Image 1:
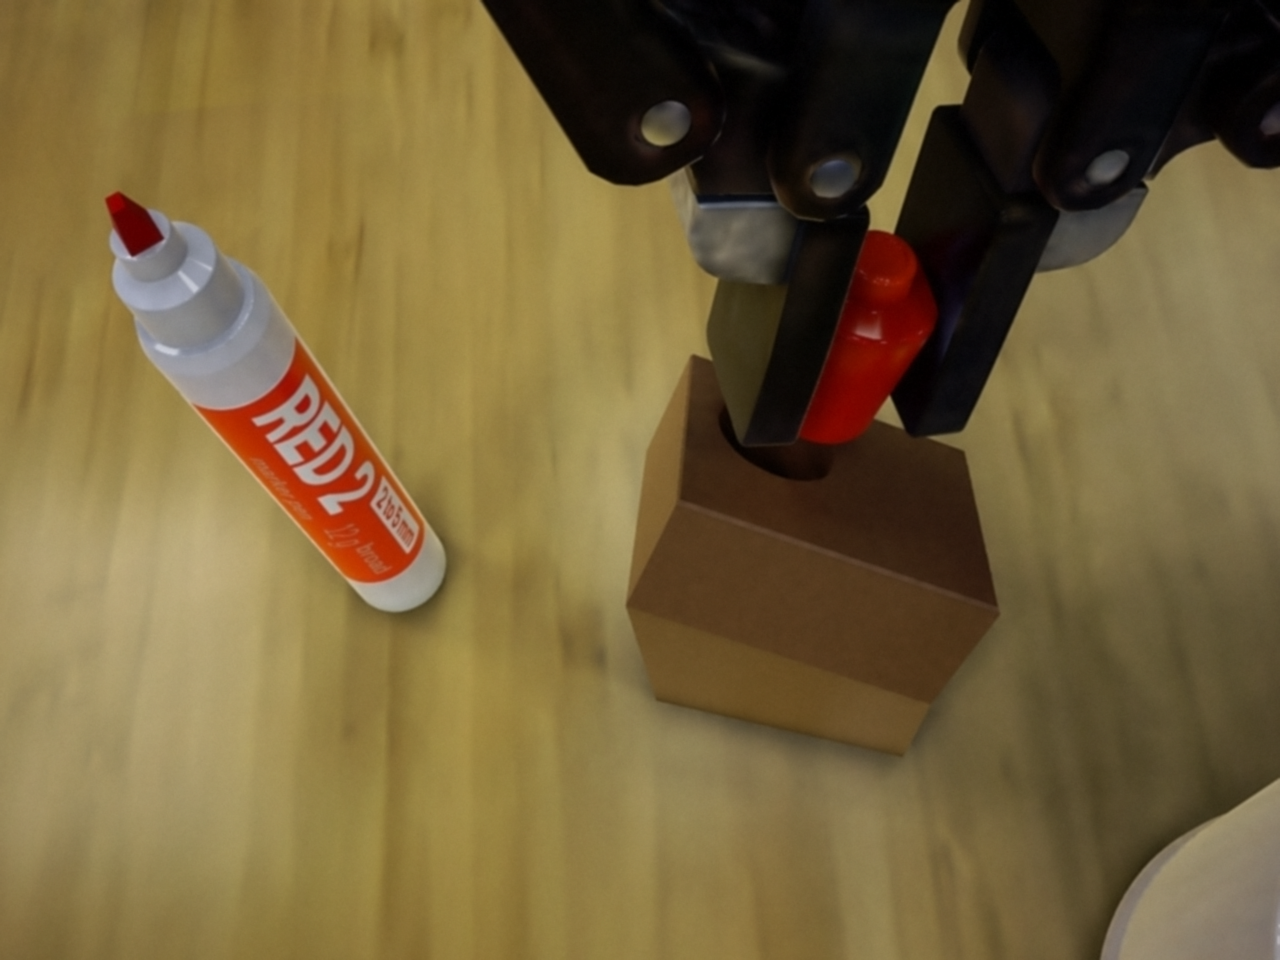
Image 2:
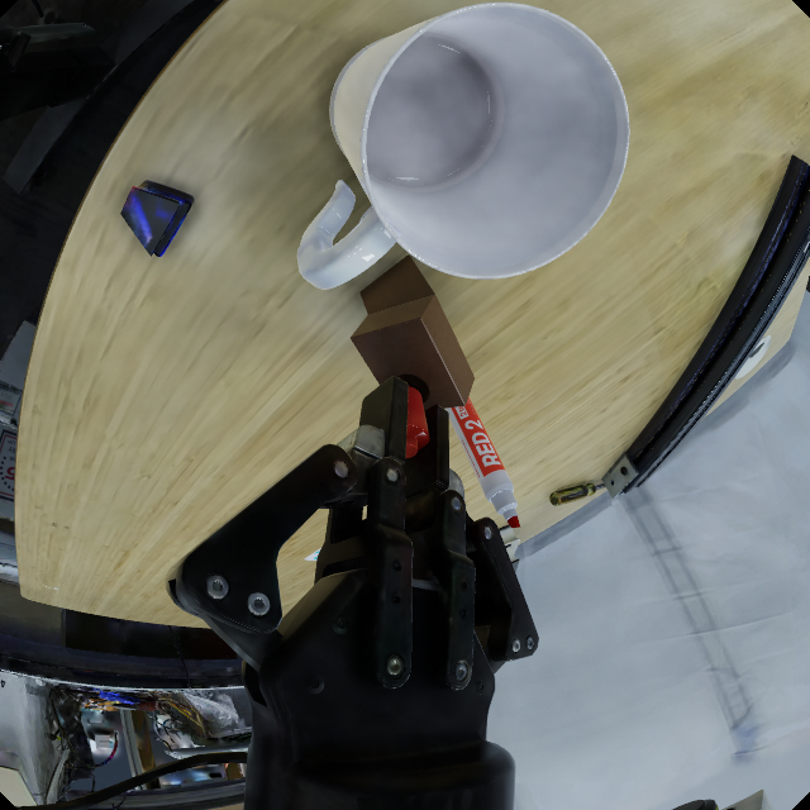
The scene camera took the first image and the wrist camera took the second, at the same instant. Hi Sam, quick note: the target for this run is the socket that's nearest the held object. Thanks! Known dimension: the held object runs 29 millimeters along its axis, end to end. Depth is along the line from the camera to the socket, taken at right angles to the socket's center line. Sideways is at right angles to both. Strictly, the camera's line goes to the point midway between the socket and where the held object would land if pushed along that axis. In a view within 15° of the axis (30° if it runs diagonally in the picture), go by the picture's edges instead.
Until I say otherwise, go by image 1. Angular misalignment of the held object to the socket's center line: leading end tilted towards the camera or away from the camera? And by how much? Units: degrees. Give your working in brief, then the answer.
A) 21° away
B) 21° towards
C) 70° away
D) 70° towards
If it were straight, the held object would be seen about 61° from end-on
It's seen about 40° from end-on
Its rear end leans 61 - 40 = 21° towards the camera, so its leading end points away from the camera
Final answer: A

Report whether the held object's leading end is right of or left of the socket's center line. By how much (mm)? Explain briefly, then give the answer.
Leading end at (819, 398), socket at (776, 438)
Gap along the axis ≈ 9.1 mm
Pushed straight in, it lands at (791, 447)
Its miss has a component of 18.4 px right
Scale that way ≈ 7.09 px/mm
Offset = 18.4 / 7.09 = 2.6 mm
Final answer: 2.6 mm right

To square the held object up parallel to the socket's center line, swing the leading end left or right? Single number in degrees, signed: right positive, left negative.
-3

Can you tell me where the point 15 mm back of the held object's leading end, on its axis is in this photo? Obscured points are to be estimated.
(849, 328)

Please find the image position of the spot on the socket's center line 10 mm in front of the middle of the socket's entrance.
(805, 383)

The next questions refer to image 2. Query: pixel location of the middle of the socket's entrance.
(411, 389)

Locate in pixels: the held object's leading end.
(403, 398)

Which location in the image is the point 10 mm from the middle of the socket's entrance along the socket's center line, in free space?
(403, 404)

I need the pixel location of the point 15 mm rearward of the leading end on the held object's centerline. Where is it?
(405, 425)

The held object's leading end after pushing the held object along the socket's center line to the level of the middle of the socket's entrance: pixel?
(410, 385)

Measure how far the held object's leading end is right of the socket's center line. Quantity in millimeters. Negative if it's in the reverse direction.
-1.0

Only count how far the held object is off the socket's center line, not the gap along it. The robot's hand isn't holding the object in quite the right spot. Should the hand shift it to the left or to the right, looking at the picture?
It should shift it to the right.
